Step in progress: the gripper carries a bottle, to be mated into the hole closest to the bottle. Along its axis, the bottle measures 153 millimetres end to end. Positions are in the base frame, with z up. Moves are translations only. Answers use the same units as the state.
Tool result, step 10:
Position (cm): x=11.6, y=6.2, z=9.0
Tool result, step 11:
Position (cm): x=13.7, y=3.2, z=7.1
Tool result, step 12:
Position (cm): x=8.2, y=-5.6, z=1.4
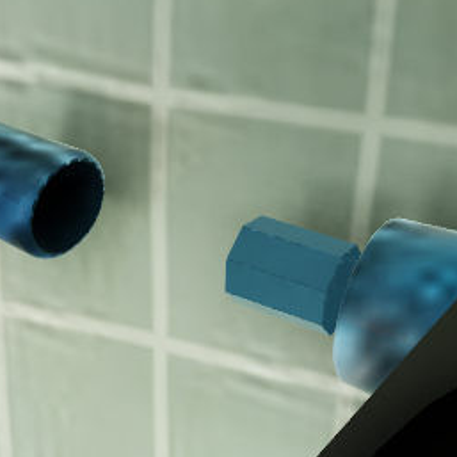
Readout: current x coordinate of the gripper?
8.2 cm
